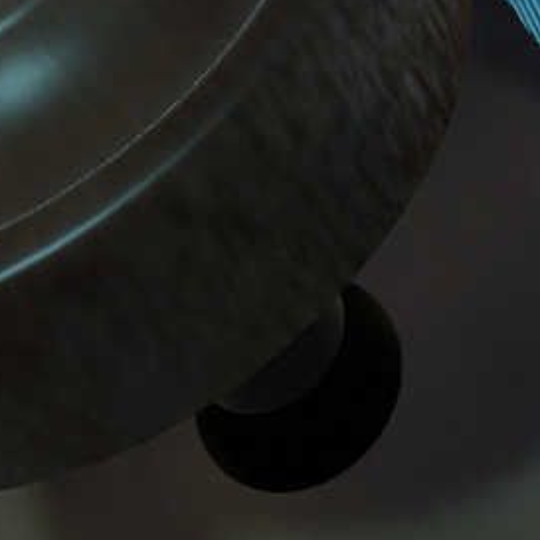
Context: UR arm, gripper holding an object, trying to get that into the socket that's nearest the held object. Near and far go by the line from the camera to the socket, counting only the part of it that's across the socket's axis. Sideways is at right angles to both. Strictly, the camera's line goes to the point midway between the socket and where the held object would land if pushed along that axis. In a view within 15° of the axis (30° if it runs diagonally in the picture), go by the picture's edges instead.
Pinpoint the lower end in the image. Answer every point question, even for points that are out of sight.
(275,344)
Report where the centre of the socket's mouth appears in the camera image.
(296,378)
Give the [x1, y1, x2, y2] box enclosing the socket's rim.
[195, 275, 403, 492]
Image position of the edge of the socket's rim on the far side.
(238,307)
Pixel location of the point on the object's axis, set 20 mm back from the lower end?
(177,217)
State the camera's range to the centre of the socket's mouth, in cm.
15.2 cm
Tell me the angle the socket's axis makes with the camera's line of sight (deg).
33 degrees
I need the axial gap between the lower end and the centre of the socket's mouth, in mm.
6.3 mm
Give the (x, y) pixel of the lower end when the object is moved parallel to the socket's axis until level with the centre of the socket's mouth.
(300,374)
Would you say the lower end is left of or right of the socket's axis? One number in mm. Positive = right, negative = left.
+0.5
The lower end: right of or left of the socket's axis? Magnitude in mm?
right, 0.5 mm
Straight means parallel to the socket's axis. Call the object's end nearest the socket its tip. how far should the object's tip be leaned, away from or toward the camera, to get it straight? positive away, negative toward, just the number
+6°
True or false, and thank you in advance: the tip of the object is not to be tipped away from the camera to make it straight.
False
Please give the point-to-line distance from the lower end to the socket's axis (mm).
0.5 mm
